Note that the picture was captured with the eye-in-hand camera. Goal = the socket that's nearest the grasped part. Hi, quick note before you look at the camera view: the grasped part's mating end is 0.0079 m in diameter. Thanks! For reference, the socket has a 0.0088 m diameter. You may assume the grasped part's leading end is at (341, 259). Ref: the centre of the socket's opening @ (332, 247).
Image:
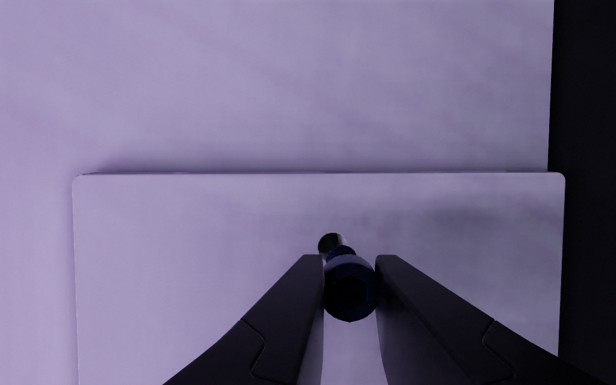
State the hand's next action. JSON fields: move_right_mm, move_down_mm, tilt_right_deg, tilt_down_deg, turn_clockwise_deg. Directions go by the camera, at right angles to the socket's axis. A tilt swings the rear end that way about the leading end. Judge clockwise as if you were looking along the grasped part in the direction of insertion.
{"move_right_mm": 2.6, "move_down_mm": 1.6, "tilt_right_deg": 8, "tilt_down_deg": -2, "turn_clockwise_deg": 0}

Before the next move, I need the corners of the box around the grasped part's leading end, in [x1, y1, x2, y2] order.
[326, 244, 357, 275]

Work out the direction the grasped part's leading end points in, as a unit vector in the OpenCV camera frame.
[0.00, -0.11, 0.99]

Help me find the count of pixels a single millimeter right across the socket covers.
3.2

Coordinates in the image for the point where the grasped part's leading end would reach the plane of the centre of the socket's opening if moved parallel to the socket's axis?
(324, 242)

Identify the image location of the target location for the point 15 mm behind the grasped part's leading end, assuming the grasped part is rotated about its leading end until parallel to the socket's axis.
(355, 273)
